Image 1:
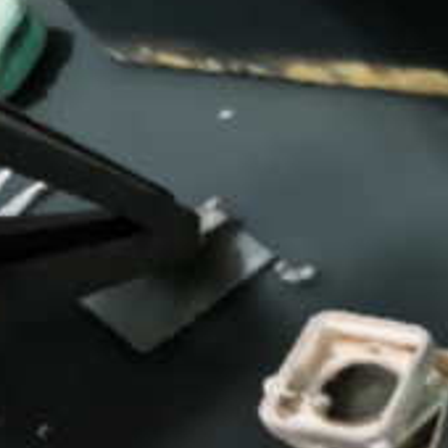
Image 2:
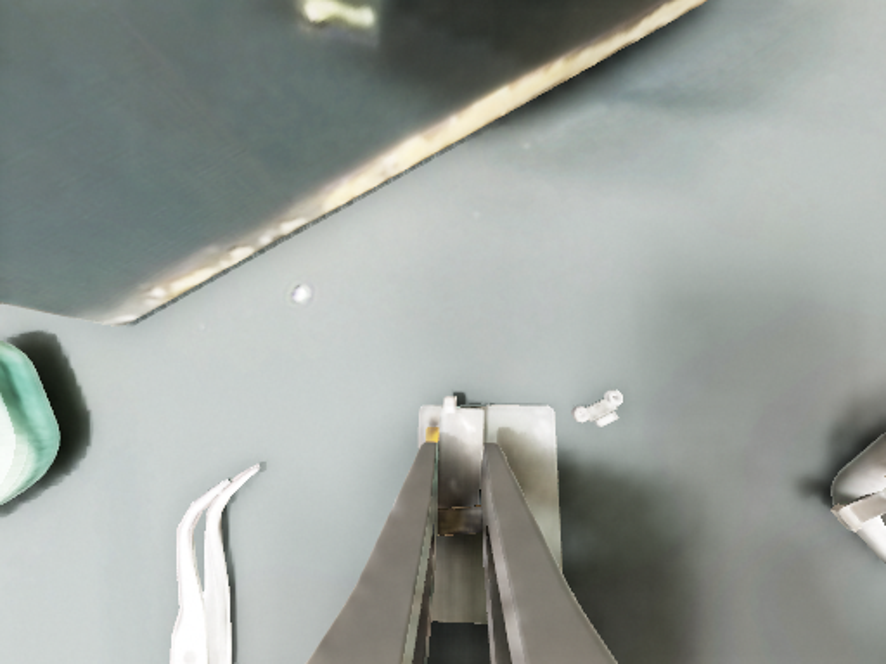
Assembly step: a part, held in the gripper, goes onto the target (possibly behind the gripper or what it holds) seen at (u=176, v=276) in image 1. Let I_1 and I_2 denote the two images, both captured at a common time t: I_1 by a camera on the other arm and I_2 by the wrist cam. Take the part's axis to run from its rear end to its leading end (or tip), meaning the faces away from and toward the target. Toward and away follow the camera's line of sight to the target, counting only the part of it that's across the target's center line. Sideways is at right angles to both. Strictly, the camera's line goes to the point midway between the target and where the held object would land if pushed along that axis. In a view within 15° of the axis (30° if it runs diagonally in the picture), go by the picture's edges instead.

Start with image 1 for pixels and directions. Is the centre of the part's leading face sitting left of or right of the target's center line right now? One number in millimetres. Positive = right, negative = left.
9.8

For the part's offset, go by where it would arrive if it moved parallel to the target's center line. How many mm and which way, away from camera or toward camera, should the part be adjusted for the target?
7.7 mm toward the camera.

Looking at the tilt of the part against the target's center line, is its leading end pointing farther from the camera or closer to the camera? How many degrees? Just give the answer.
1° farther

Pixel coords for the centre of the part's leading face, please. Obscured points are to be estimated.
[187, 242]

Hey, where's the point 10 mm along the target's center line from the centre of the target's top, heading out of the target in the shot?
[152, 252]

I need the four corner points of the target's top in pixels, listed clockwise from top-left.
[76, 298], [208, 205], [275, 255], [142, 354]

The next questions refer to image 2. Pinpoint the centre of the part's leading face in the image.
[459, 466]

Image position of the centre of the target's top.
[487, 509]

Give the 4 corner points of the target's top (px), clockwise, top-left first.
[418, 404], [555, 405], [566, 629], [415, 621]

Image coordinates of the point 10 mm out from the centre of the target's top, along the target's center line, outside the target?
[490, 527]

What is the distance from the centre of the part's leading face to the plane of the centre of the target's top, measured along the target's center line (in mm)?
2.0

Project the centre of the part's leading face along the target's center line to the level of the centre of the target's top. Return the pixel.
[459, 464]

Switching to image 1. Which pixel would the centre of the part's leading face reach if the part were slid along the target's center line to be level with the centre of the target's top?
[191, 247]
